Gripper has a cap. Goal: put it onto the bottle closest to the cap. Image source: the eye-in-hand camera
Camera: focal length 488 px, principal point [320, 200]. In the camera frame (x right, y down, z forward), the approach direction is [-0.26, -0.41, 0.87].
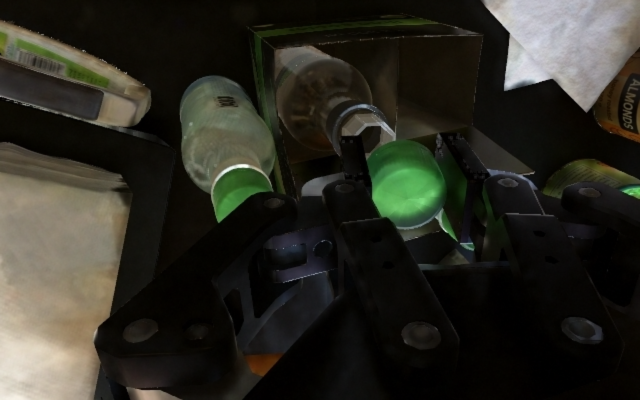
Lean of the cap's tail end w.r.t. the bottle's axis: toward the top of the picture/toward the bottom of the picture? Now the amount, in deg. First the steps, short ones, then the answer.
Leading end at [399, 173]
10 mm back along its center line: [404, 188]
If it were straight, that would be at [412, 184]
The difference has a component of 3.4 px toward the bottom of the picture
At about 2.8 px/mm, that's 3.4 / 2.8 = 1.2 mm
Its tail end leans asin(1.2 / 10) = 7° that way, so its leading end points toward the top of the picture
Final answer: 7° down
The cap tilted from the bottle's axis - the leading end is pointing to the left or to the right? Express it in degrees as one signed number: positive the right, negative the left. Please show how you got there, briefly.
Leading end at [399, 173]
10 mm back along its center line: [404, 188]
If it were straight, that would be at [412, 184]
The difference has a component of 7.0 px to the left
At about 2.83 px/mm, that's 7.0 / 2.83 = 2.5 mm
Its tail end leans asin(2.5 / 10) = 14° that way, so its leading end points to the right
Final answer: 14
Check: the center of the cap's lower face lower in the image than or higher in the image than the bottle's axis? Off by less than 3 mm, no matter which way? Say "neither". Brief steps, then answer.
Leading end at [399, 173], bottle at [373, 145]
Gap along the axis ≈ 34.0 mm
Pushed straight on, it lands at [365, 143]
Its miss has a component of 3.2 px toward the top of the picture
Scale that way ≈ 2.34 px/mm
Offset = 3.2 / 2.34 = 1.4 mm
Final answer: neither
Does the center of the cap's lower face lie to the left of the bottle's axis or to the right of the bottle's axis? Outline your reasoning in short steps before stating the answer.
Leading end at [399, 173], bottle at [373, 145]
Gap along the axis ≈ 34.0 mm
Pushed straight on, it lands at [365, 143]
Its miss has a component of 7.9 px to the left
Scale that way ≈ 2.31 px/mm
Offset = 7.9 / 2.31 = 3.4 mm
Final answer: left
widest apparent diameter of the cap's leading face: 75 px
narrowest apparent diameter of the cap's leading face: 64 px
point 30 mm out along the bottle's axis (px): [403, 171]
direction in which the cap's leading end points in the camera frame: [-0.02, -0.53, 0.85]
